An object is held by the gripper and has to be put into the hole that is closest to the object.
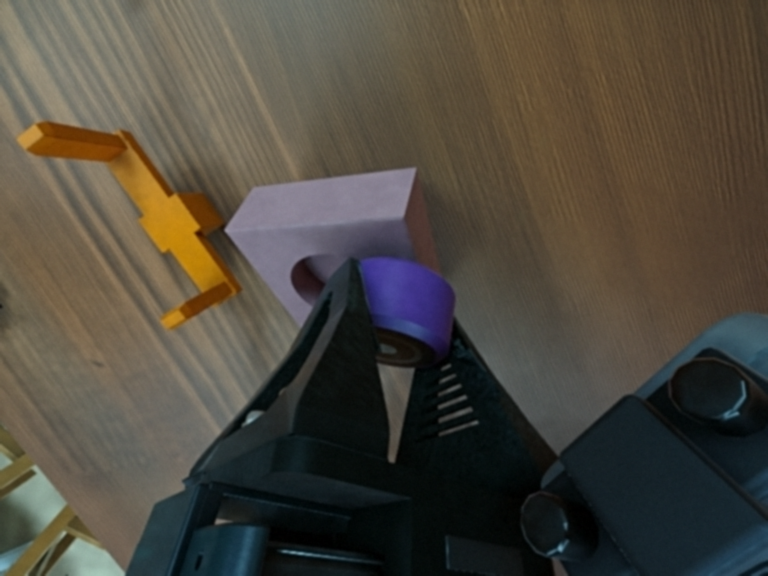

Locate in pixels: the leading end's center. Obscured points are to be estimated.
(398, 285)
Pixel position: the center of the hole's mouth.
(342, 291)
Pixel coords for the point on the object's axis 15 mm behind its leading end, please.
(391, 319)
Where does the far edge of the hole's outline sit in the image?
(337, 318)
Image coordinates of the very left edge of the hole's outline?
(290, 276)
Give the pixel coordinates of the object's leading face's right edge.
(450, 300)
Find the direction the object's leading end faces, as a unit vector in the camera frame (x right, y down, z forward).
[0.21, -0.86, 0.47]
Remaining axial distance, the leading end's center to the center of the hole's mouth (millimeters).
3.2 mm
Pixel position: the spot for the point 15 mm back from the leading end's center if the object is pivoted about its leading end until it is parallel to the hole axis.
(391, 316)
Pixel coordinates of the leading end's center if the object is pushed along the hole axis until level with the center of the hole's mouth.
(400, 279)
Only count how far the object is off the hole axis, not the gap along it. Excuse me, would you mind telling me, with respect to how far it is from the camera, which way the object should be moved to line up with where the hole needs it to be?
Farther from the camera
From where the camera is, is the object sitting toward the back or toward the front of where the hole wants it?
front
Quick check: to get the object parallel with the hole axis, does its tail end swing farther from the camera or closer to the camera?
Closer
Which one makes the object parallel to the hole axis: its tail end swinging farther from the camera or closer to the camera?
Closer
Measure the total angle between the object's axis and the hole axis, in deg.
8.6
